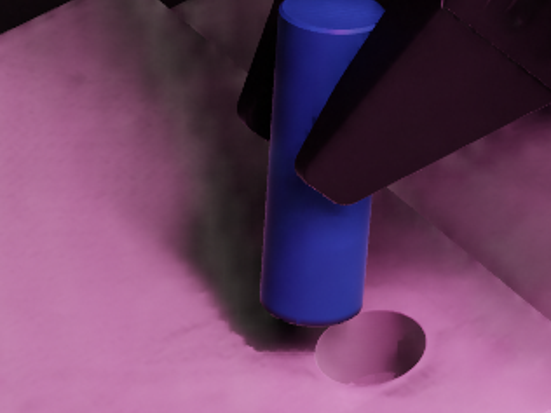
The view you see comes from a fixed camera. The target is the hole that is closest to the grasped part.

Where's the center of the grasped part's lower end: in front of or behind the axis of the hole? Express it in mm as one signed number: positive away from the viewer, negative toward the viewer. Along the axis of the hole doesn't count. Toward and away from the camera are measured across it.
5.4

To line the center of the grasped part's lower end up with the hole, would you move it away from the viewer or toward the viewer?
Toward

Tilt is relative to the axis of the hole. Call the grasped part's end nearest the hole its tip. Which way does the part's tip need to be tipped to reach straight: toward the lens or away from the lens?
Away from the lens, by 11°.

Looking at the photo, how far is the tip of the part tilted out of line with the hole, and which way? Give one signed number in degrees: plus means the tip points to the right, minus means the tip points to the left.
-14°

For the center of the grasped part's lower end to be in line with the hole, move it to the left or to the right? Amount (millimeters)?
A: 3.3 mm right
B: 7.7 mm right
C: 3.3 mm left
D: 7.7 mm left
B

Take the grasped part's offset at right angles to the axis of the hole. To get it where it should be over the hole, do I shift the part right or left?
right
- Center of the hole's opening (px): (370, 346)
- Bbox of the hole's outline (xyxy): [315, 309, 424, 384]
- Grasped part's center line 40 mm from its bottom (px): (328, 68)
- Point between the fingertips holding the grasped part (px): (295, 167)
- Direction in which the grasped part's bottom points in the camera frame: [-0.08, 0.89, 0.44]

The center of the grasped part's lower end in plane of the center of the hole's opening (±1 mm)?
No
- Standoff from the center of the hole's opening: 6.4 mm
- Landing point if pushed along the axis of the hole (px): (317, 333)
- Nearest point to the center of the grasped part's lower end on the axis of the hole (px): (364, 315)
